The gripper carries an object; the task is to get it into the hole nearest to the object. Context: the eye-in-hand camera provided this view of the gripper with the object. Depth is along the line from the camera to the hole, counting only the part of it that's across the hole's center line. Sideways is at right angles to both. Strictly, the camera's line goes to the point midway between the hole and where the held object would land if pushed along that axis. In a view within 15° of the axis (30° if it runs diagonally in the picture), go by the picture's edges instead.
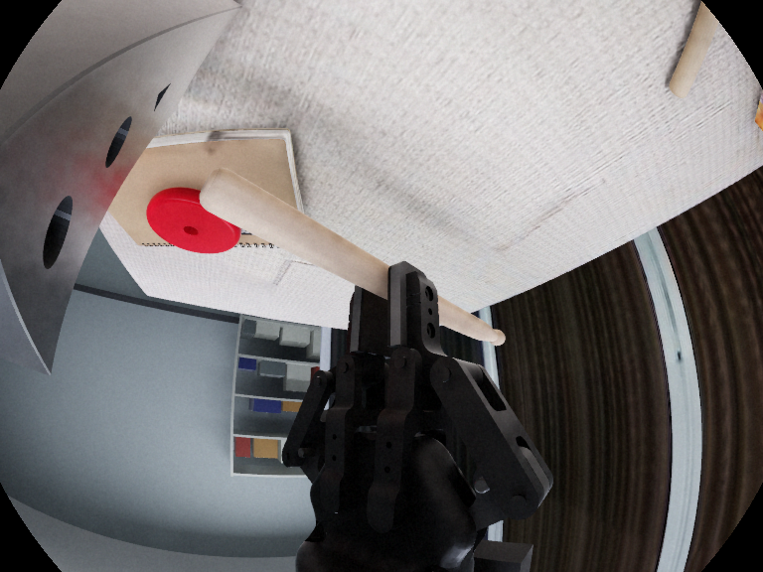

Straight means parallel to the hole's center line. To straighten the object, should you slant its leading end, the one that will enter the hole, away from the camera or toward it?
toward

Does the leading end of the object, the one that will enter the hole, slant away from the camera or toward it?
away

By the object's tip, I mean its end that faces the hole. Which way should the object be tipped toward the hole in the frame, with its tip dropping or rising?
dropping

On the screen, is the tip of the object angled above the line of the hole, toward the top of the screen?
Yes

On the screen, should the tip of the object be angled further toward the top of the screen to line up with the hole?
No
